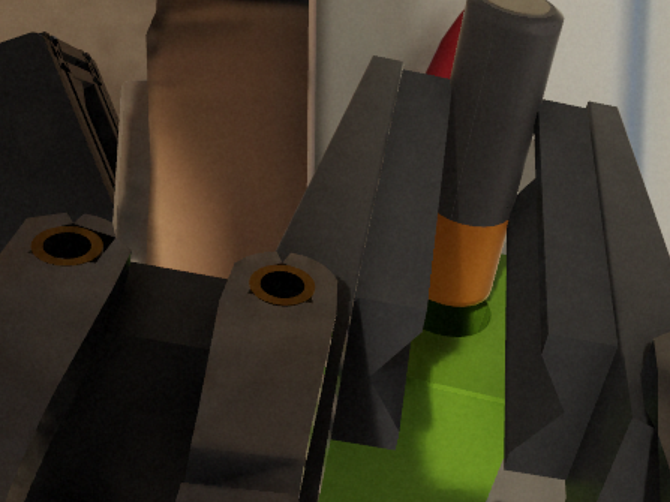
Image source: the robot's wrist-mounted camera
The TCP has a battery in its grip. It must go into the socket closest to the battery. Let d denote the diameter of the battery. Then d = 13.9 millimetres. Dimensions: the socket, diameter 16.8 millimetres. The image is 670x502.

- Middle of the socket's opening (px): (442, 304)
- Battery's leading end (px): (448, 289)
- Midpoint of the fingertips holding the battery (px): (480, 157)
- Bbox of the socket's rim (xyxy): [393, 273, 491, 337]
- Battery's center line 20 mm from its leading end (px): (472, 188)
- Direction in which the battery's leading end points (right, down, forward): [-0.21, 0.79, 0.57]
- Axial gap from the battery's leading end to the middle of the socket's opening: 1.7 mm
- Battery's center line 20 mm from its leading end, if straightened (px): (479, 189)
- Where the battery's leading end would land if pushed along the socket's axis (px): (445, 297)
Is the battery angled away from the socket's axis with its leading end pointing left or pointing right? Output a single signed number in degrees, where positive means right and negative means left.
3.4
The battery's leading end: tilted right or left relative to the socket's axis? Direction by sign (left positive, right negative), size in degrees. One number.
-3.4
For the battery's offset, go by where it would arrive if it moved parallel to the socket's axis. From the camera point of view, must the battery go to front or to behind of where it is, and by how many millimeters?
To front, 2.2 mm
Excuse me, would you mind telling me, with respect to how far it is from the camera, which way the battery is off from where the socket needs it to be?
Too far from the camera
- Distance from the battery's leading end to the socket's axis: 2.2 mm
